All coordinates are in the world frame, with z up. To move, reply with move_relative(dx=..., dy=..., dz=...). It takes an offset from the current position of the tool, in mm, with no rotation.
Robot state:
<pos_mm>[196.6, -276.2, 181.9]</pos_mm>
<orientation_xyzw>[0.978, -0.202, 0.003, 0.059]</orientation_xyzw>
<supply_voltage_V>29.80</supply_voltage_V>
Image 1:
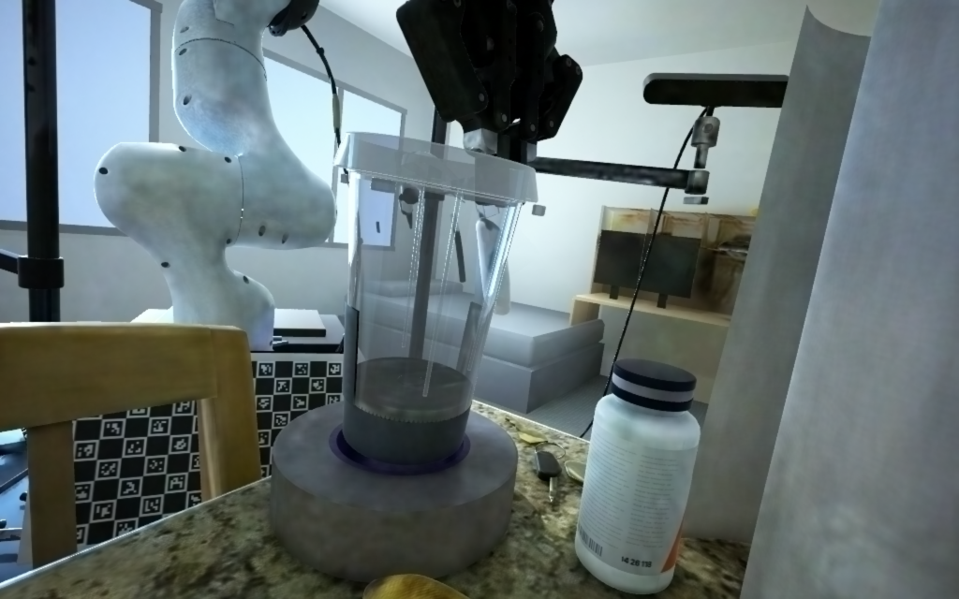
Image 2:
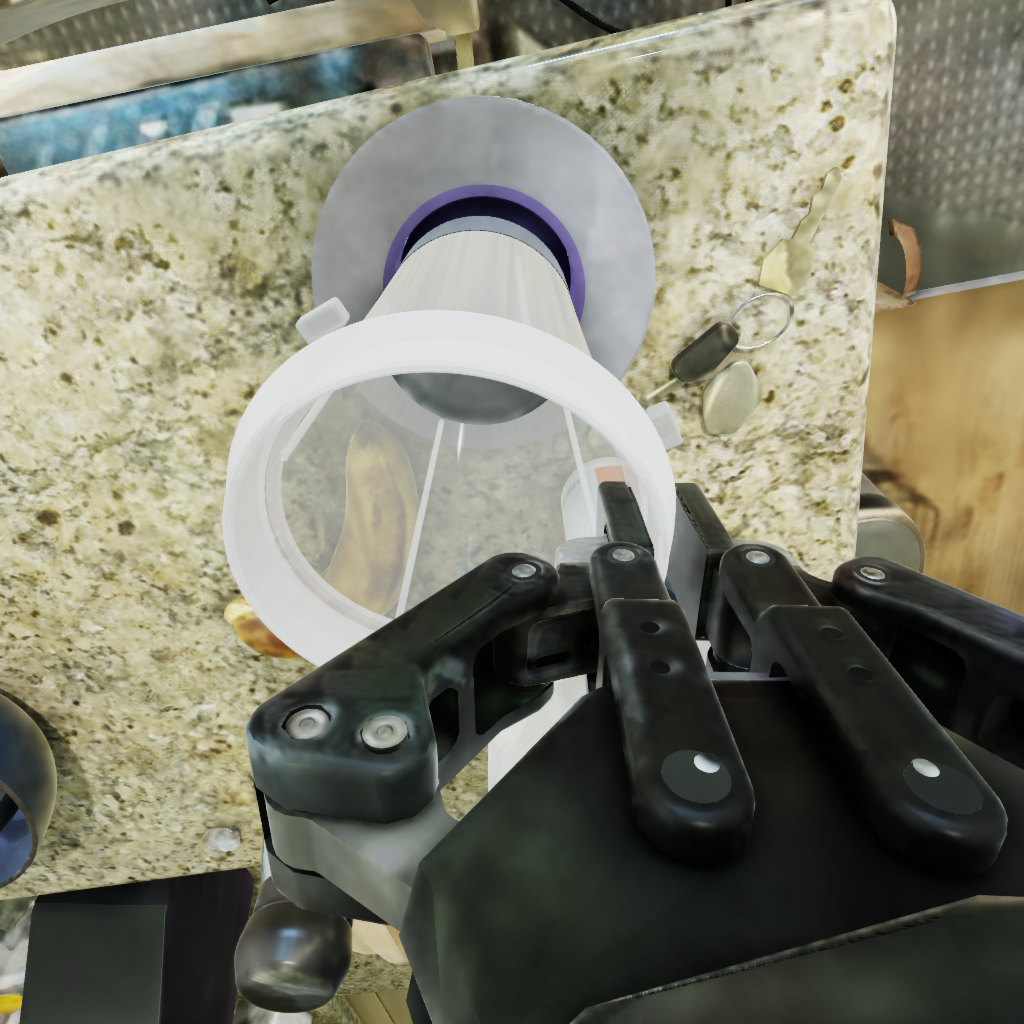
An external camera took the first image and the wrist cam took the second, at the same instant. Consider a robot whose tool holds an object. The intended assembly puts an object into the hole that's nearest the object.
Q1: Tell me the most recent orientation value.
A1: [0.978, -0.202, 0.003, 0.059]
